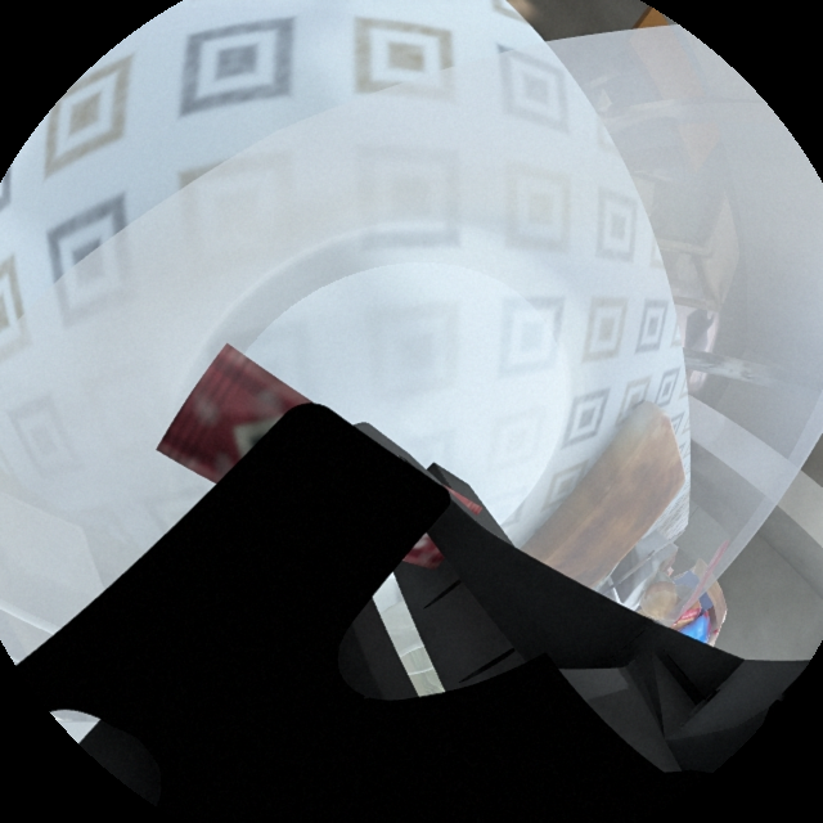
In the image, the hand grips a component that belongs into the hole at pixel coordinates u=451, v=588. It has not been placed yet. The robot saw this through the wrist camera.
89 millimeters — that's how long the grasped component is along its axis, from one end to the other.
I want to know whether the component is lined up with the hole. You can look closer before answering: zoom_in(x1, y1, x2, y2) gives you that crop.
zoom_in(190, 260, 660, 730)
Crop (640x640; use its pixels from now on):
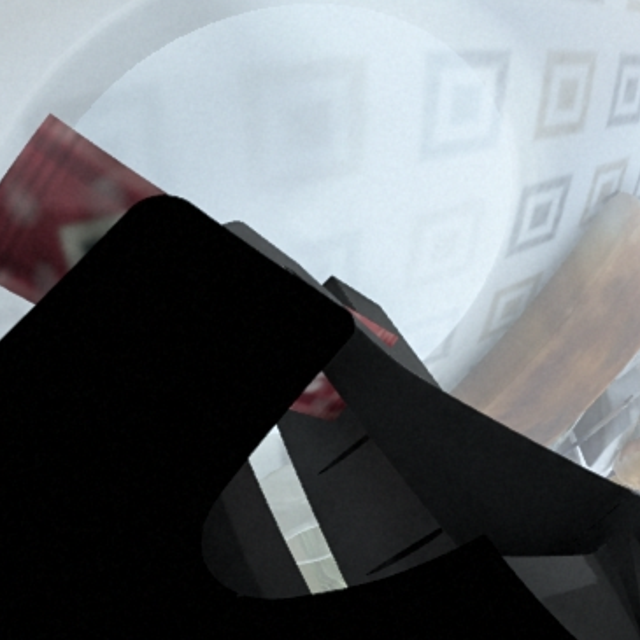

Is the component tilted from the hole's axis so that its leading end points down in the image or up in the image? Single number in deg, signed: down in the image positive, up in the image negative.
1

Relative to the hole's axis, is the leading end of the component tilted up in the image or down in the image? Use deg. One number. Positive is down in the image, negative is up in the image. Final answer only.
1

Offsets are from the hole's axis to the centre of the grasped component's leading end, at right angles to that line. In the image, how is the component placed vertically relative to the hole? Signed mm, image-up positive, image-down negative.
+16 mm

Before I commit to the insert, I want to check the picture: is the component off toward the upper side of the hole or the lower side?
It's off toward the upper side in the picture.

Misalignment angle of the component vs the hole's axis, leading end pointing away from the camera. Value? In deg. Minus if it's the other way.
-1

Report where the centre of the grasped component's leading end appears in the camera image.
(366, 381)

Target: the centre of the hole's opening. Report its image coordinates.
(355, 446)

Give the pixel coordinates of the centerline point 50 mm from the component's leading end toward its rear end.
(197, 304)

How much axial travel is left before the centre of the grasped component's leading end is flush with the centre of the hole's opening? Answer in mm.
5 mm

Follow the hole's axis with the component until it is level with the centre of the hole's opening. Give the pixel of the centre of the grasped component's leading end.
(376, 385)

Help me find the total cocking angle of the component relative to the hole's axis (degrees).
1 deg
